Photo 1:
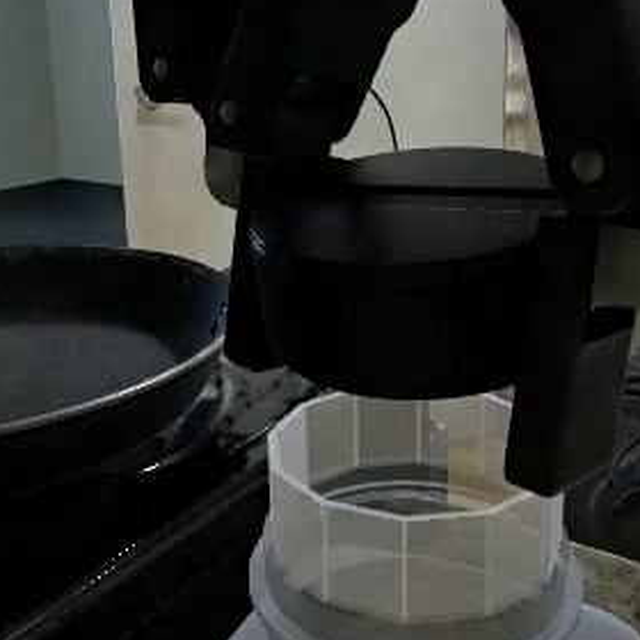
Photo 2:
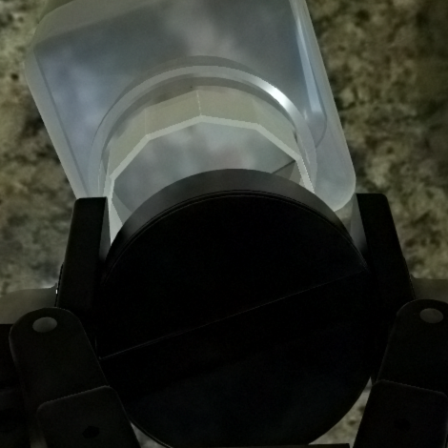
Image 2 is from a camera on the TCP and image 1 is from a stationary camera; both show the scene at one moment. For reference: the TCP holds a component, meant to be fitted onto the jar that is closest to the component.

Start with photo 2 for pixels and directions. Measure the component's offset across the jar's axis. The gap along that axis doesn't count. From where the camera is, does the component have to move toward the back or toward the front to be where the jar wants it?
front
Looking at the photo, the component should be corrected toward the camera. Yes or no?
Yes
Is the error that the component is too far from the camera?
Yes
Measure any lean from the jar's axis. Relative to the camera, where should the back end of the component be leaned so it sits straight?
Away from the camera
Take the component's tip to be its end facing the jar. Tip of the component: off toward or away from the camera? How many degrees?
Away, 10°
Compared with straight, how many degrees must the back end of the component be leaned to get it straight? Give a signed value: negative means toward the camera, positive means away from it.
+10°
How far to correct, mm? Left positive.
2 mm
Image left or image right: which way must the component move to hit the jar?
Image left
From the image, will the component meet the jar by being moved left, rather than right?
Yes
